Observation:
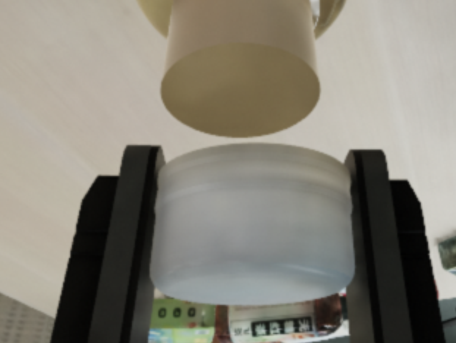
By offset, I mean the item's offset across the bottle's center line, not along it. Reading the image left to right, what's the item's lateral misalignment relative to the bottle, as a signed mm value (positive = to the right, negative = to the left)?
+3 mm
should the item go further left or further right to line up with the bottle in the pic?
further left
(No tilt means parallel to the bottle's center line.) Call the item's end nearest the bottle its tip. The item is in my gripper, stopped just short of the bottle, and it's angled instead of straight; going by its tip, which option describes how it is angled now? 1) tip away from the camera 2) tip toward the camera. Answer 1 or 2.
2
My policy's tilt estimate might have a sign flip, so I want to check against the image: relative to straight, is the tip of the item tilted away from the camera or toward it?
The tip is tilted toward the camera.
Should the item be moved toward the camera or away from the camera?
toward the camera
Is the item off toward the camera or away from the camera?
away from the camera
